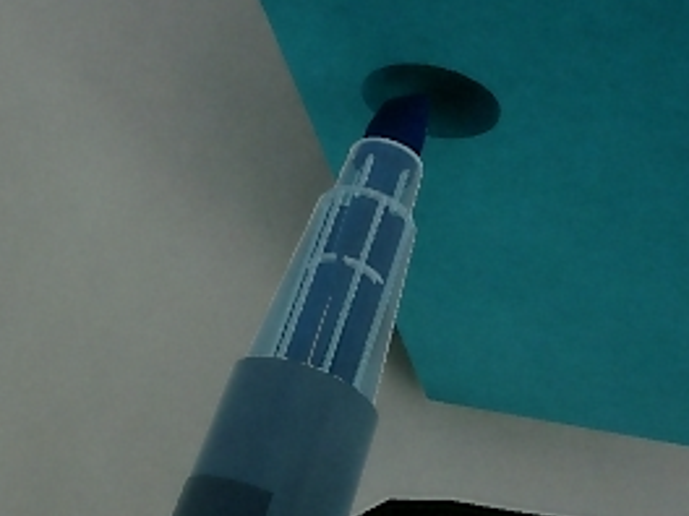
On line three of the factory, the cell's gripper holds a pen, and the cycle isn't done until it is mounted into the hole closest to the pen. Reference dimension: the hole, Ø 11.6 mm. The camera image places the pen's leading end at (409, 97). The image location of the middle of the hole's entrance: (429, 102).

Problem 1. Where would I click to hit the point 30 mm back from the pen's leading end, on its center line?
(291, 434)
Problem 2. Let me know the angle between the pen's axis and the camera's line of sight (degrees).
56°
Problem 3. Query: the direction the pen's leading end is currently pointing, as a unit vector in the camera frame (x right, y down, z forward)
[0.34, -0.78, 0.52]
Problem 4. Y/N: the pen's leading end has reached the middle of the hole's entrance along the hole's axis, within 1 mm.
Yes
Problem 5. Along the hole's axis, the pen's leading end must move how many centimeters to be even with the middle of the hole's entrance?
0.04 cm
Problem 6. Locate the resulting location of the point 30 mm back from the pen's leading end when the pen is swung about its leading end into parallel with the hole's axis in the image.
(325, 455)
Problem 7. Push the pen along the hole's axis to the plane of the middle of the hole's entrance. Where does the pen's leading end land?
(410, 93)
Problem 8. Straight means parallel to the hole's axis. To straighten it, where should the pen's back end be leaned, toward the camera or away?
It should be leaned away from the camera.
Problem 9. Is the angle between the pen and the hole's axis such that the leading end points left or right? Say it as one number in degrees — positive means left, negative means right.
-5
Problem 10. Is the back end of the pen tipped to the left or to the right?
left
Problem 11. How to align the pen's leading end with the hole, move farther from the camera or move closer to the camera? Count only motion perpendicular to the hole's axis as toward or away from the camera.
Farther
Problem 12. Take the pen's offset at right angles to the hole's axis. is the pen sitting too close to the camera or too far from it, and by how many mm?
too close to the camera, 0.8 mm
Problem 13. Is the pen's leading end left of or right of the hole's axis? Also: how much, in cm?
Left, 0.17 cm
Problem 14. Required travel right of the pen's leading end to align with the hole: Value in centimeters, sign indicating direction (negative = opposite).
0.17
